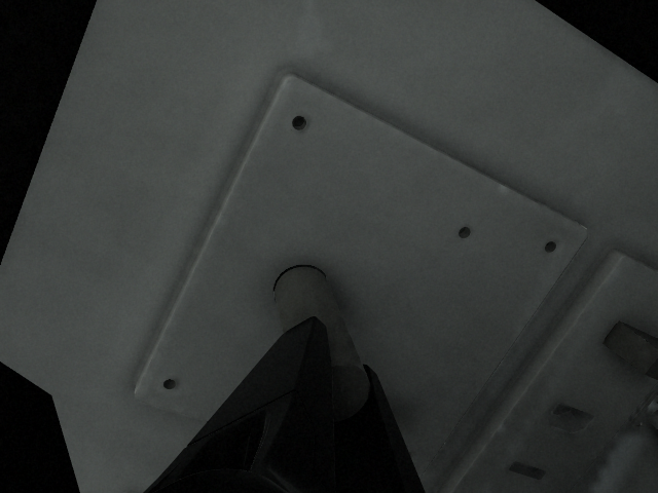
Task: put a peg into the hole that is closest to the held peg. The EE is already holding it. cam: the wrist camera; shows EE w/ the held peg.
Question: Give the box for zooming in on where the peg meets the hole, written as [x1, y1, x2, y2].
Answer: [210, 210, 430, 430]
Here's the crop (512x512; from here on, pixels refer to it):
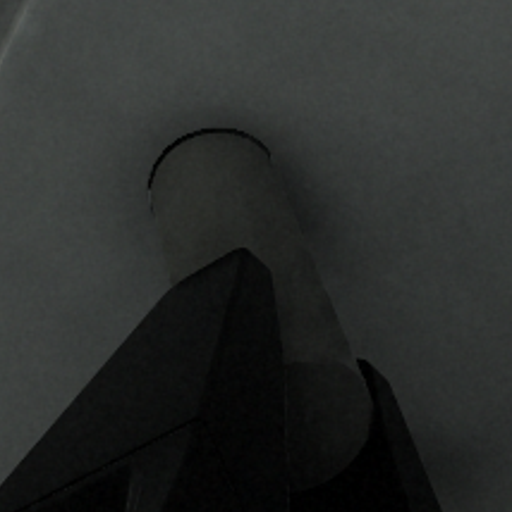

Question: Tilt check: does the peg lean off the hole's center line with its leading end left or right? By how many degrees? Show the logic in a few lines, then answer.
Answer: Leading end at (213, 188)
30 mm back along its center line: (255, 317)
If it were straight, that would be at (250, 318)
The difference has a component of 5.4 px right
At about 9.37 px/mm, that's 5.4 / 9.37 = 0.6 mm
Its back end leans asin(0.6 / 30) = 1° that way, so its leading end points left
Answer: Left, 1 degree

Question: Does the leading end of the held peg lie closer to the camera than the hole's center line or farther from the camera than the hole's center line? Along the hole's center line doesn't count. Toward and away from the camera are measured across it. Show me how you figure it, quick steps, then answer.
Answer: Leading end at (213, 188), hole at (214, 188)
Gap along the axis ≈ 3.9 mm
Pushed straight in, it lands at (209, 174)
Its miss has a component of 14.9 px closer to the camera
Scale that way ≈ 6.74 px/mm
Offset = 14.9 / 6.74 = 2.2 mm
Answer: Closer

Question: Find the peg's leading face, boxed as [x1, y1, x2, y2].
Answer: [150, 131, 275, 243]

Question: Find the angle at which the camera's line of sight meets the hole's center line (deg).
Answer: 29 degrees

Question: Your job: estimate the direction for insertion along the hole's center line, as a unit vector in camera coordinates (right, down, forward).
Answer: [-0.17, -0.40, 0.90]

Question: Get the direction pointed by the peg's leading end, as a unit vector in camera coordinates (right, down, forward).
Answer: [-0.19, -0.39, 0.90]
